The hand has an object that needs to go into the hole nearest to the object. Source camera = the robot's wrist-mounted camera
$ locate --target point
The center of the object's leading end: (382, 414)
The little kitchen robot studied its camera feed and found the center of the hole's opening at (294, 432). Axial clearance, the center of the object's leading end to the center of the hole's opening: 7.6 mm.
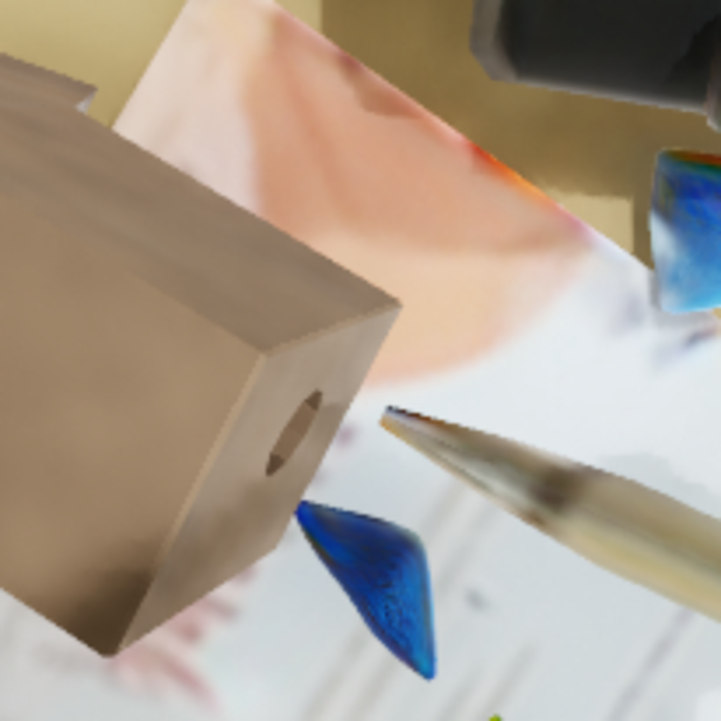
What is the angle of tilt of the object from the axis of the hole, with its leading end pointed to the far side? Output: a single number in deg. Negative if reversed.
-12
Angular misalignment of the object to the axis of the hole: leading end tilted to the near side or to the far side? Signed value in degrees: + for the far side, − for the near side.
-12
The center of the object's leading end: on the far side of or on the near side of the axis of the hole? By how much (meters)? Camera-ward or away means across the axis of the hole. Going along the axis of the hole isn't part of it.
0.0075 m to the near side
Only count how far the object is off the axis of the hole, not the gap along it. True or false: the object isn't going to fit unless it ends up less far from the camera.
False
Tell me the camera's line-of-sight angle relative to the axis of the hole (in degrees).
77
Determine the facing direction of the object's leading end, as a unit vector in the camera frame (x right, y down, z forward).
[-0.90, -0.43, -0.02]
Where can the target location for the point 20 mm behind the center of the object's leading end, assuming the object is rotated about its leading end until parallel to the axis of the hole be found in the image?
(578, 533)
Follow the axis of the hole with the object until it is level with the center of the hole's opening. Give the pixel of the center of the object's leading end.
(310, 370)
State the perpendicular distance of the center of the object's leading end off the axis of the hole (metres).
0.0093
